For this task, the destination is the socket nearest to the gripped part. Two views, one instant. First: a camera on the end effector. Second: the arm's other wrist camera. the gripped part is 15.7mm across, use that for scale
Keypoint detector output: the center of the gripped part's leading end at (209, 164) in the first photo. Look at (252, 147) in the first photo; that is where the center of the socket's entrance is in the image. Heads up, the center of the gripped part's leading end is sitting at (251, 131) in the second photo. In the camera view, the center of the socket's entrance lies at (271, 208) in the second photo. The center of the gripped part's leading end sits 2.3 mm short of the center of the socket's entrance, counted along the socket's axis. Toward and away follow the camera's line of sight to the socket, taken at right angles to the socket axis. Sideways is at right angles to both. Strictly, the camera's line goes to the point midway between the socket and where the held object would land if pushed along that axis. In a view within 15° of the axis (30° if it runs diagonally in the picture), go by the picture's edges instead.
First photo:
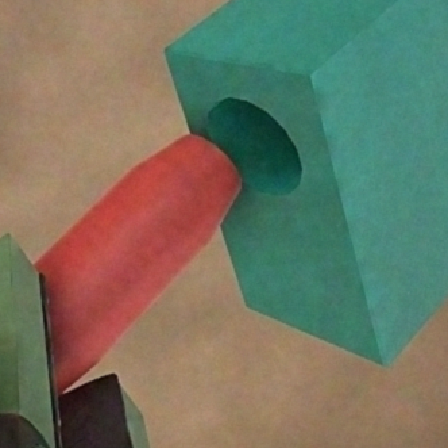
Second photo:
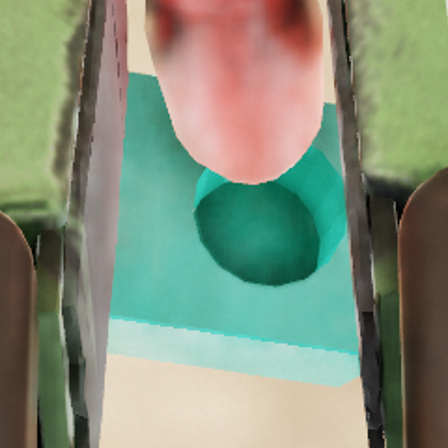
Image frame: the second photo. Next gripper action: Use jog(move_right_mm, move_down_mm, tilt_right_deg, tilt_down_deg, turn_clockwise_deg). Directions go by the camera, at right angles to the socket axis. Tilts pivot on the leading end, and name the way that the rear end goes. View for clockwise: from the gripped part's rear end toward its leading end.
jog(2.4, 8.0, 8, 3, 0)
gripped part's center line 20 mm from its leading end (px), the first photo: (123, 253)
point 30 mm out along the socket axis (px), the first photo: (111, 271)
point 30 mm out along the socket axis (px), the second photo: (301, 147)
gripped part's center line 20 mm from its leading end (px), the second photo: (241, 72)
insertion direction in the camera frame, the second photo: [-0.10, 0.32, 0.94]
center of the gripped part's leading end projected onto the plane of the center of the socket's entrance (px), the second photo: (249, 135)
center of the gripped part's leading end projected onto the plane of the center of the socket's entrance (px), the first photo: (219, 155)
